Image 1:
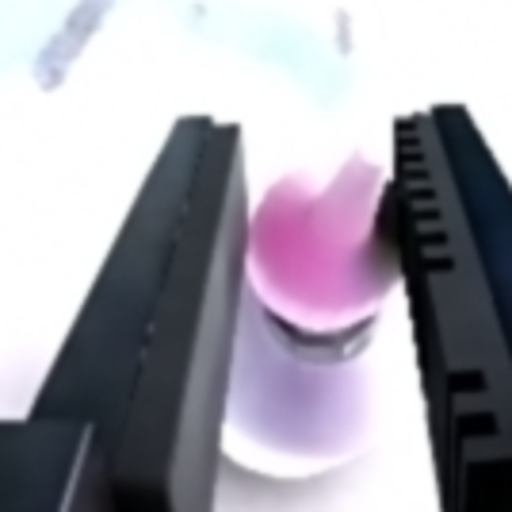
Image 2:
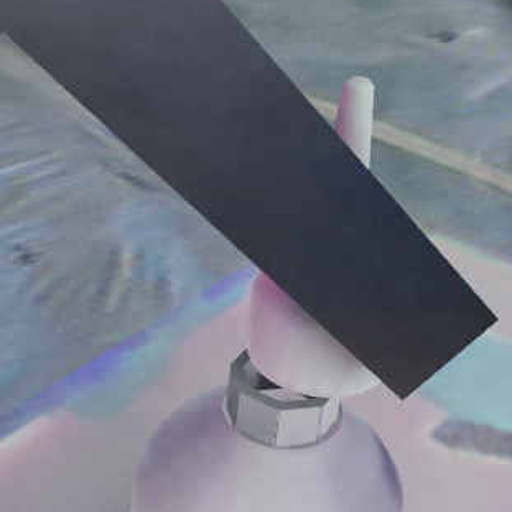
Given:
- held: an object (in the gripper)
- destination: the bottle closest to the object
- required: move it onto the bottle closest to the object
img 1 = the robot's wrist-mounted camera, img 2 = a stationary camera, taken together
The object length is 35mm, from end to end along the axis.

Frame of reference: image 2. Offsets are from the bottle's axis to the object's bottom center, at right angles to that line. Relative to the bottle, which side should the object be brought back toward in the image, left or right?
Left
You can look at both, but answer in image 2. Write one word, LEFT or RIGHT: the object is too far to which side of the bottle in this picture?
RIGHT
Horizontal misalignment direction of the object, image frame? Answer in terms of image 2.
right
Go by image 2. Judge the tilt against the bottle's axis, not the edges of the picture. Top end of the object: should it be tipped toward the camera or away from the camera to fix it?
away
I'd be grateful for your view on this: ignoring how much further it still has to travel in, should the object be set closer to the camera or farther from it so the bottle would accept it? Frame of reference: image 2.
closer
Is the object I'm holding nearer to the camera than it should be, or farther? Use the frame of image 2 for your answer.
It's farther than it should be.
